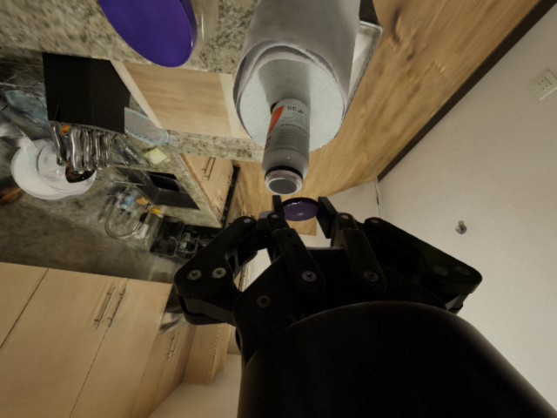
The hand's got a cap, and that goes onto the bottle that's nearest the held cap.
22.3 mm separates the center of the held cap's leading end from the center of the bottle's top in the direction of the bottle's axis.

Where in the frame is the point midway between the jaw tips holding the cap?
(298, 204)
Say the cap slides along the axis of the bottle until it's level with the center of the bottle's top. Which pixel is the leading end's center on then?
(299, 187)
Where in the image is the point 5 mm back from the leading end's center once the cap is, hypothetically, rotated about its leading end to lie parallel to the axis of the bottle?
(298, 212)
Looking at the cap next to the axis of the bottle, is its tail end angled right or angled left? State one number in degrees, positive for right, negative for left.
7
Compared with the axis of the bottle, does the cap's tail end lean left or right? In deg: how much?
Right, 7°
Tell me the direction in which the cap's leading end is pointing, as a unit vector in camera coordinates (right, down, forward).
[-0.02, -0.88, 0.48]
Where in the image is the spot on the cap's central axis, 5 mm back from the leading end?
(298, 212)
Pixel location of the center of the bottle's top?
(282, 187)
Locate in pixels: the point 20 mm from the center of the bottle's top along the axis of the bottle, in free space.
(280, 205)
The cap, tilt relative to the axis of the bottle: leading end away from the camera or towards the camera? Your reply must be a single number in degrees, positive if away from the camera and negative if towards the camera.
3
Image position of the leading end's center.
(298, 208)
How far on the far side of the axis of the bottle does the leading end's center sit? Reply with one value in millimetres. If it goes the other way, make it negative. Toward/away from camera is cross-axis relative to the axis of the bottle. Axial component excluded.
-2.1
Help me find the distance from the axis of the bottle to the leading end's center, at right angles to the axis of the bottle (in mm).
16.9 mm
